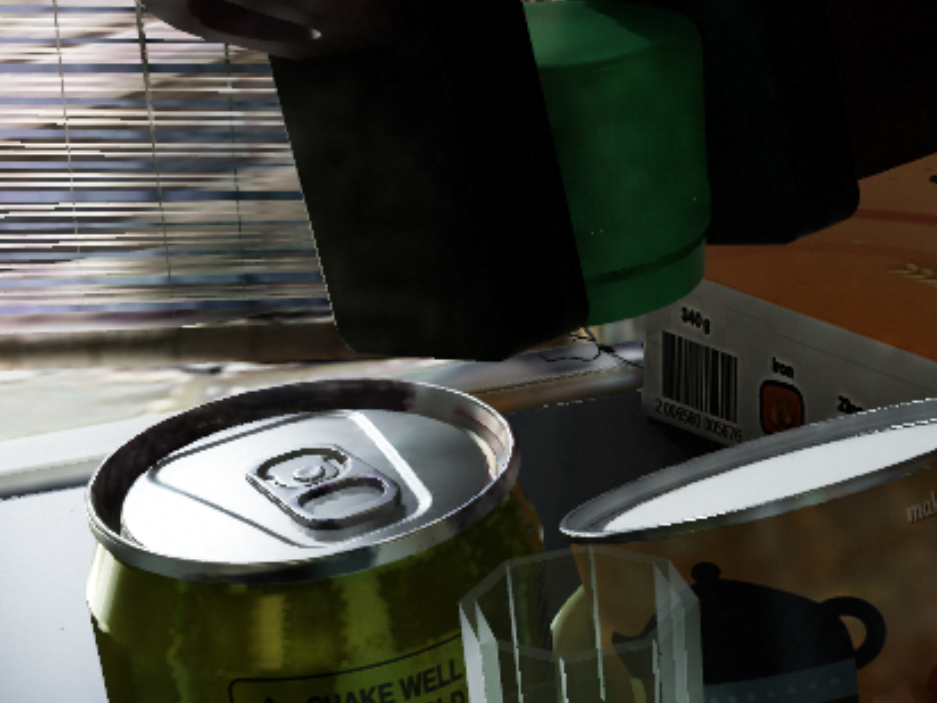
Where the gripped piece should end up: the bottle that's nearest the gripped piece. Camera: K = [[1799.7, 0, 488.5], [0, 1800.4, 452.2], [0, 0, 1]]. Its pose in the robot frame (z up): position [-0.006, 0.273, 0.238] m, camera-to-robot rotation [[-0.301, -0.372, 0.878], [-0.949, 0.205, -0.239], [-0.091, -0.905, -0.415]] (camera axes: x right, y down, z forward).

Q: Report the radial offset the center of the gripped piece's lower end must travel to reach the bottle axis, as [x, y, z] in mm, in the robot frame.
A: [-5.6, 2.1, 0.0]
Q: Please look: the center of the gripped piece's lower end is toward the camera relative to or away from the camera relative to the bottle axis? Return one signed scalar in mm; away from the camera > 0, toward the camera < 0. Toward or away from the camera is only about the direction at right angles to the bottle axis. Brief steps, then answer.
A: Bottom at (554, 274), bottle at (577, 600)
Gap along the axis ≈ 26.9 mm
Pushed straight on, it lands at (577, 566)
Its miss has a component of 33.7 px away from the camera
Scale that way ≈ 5.66 px/mm
Offset = 33.7 / 5.66 = 6.0 mm
Final answer: 6.0
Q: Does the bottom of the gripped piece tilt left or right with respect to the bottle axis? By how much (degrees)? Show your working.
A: Bottom at (554, 274)
10 mm back along its center line: (546, 155)
If it were straight, that would be at (544, 154)
The difference has a component of 2.1 px right
At about 12.72 px/mm, that's 2.1 / 12.72 = 0.2 mm
Its upper end leans asin(0.2 / 10) = 1° that way, so its bottom points left
Final answer: left, 1°
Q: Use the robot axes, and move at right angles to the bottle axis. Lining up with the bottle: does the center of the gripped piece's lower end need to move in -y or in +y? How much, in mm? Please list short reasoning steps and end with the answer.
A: Move right ≈ -0.3 mm, along [-0.31, -0.95, 0.00]
Move away from the camera ≈ -6.0 mm, along [0.95, -0.31, 0.00]
y: -0.3 × -0.95 + -6.0 × -0.31 = 2.1 mm
Final answer: +y, 2.1 mm
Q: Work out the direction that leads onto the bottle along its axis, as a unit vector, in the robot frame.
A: [0.00, 0.00, -1.00]
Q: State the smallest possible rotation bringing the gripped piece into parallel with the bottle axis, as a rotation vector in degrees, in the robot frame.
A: [-1, 1, 0]
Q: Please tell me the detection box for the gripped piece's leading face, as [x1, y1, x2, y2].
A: [403, 225, 705, 332]
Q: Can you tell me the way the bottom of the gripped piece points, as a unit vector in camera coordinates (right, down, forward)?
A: [0.08, 0.90, 0.43]
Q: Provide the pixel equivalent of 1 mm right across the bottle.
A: 11.9
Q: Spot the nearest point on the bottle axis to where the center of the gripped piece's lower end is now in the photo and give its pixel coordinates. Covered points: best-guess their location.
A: (552, 300)
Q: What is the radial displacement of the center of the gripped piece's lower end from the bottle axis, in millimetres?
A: 6.0 mm
